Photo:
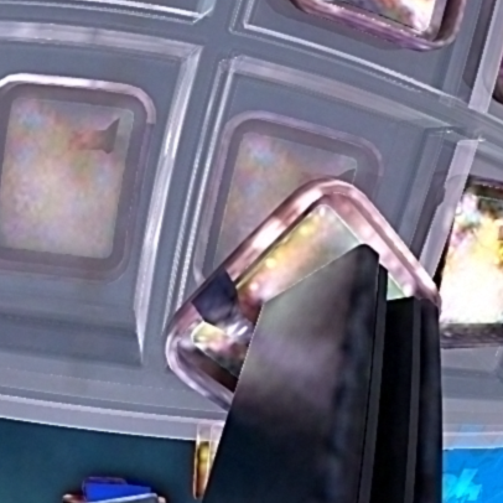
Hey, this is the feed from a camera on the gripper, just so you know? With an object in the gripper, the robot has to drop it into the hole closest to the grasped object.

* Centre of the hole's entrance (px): x=314, y=242
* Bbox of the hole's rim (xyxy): [164, 48, 462, 390]
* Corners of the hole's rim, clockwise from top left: x=233, y=48, x=462, y=127, x=371, y=390, x=164, y=370
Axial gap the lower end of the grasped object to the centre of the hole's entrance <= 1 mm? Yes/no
No
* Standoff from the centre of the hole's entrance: 5.1 mm
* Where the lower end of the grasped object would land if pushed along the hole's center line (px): x=295, y=303
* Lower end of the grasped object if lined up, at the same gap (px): x=322, y=249
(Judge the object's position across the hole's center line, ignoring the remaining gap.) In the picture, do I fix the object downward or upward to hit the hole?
Fix it upward in the picture.
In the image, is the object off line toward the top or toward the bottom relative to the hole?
Toward the bottom
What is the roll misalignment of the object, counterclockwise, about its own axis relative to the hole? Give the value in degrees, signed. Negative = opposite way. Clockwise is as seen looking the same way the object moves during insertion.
-32
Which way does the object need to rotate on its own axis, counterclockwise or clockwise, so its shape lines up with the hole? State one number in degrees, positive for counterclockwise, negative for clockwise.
32
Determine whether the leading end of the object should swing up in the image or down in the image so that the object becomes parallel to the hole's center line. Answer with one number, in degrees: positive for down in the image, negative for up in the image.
0
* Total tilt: 1°
